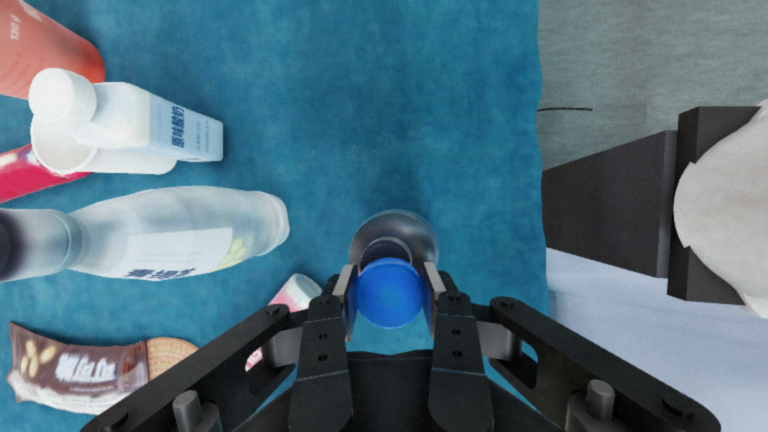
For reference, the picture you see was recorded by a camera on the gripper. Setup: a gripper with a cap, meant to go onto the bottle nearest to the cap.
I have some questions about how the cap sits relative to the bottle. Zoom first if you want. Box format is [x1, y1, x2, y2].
[310, 230, 460, 380]
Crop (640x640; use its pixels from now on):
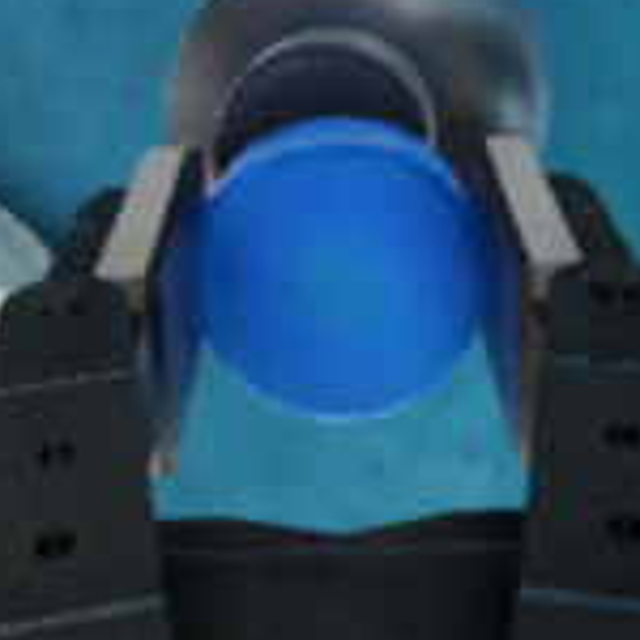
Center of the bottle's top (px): (318, 153)
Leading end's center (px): (337, 245)
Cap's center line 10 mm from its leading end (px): (339, 269)
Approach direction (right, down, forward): [0.12, -0.01, 0.99]
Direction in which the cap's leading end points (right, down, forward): [0.00, -0.02, 1.00]
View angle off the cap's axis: 15°
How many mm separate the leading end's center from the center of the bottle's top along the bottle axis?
Can't tell exactly from nearly end-on: about 0 to 5 mm. A look from the side would settle it.
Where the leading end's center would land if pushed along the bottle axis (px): (339, 241)
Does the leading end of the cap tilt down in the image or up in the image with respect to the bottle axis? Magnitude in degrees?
0°
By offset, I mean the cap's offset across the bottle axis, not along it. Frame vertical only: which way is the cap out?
Toward the bottom
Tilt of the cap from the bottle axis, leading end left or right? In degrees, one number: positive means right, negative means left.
-7
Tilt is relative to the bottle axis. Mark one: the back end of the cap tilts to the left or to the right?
right
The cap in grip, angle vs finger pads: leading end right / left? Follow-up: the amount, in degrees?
1° left
